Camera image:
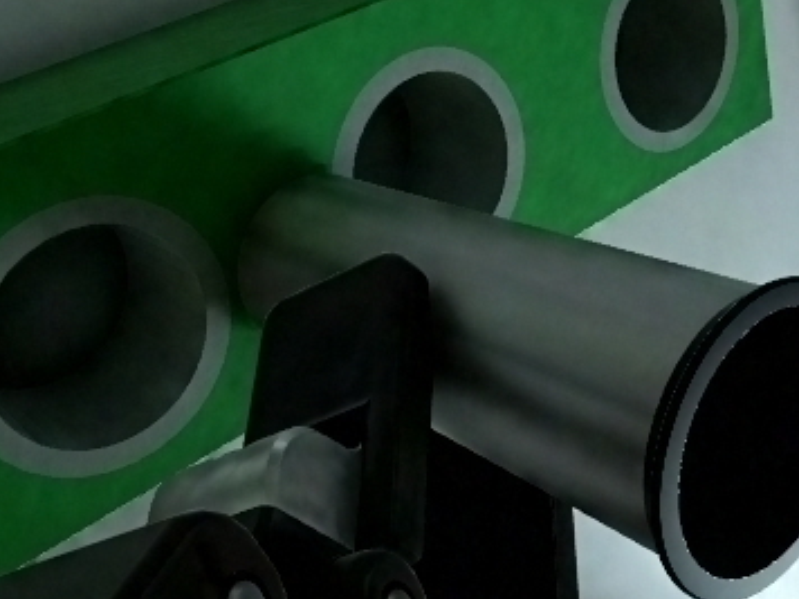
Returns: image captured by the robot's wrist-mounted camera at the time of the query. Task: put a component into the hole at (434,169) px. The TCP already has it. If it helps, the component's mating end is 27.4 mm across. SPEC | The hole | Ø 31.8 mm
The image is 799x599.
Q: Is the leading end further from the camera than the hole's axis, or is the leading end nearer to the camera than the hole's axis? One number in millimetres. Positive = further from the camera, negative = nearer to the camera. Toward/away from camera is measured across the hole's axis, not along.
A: -18.0
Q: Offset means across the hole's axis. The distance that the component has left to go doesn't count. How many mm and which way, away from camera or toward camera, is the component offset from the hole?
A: 18.0 mm toward the camera.
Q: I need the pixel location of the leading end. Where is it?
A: [314, 260]
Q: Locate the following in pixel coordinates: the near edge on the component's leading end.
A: [240, 239]
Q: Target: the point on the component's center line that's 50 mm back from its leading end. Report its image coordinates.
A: [543, 352]
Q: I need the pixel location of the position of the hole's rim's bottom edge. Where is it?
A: [404, 262]
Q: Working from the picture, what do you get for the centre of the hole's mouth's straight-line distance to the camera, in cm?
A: 18.3 cm
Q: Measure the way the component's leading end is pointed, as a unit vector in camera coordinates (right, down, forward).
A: [-0.63, -0.20, 0.75]
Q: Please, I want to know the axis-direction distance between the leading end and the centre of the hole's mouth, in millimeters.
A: 1.5 mm
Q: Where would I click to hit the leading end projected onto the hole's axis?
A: [440, 170]
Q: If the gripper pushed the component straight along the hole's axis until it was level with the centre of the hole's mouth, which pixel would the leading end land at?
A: [309, 257]
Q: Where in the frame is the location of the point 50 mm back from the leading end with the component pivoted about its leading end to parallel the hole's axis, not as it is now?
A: [542, 352]
